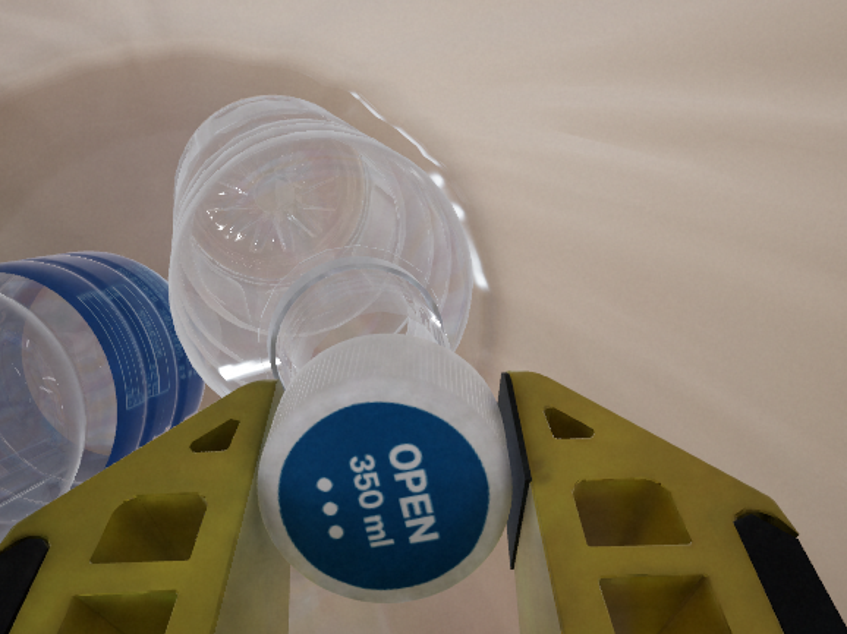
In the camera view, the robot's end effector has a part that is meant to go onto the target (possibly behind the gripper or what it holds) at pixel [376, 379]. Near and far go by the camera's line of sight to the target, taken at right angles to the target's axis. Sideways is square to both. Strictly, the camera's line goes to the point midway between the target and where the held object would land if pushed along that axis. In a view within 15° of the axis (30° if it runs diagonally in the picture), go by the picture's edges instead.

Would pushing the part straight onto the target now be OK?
No. Tilt the part's rear end 13 degrees to the right and 8 degrees further from the camera, pivoting on its leading end. Shift the part 0.0025 m to the right and 0.0013 m further from the camera. Then guide it straight on.
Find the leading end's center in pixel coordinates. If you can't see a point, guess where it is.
(388, 441)
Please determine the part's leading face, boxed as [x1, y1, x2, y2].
[273, 332, 503, 541]
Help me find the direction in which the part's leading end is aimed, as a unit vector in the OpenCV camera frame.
[0.01, -0.29, 0.96]
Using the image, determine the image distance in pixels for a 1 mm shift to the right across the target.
6.5
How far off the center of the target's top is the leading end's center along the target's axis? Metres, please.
0.0202 m
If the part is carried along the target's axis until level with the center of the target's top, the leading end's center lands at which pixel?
(358, 381)
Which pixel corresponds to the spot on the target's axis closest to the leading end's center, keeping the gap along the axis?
(409, 439)
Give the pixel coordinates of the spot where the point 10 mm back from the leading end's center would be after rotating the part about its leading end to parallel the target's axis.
(407, 479)
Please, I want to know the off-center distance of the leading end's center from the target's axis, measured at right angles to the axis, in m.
0.0028
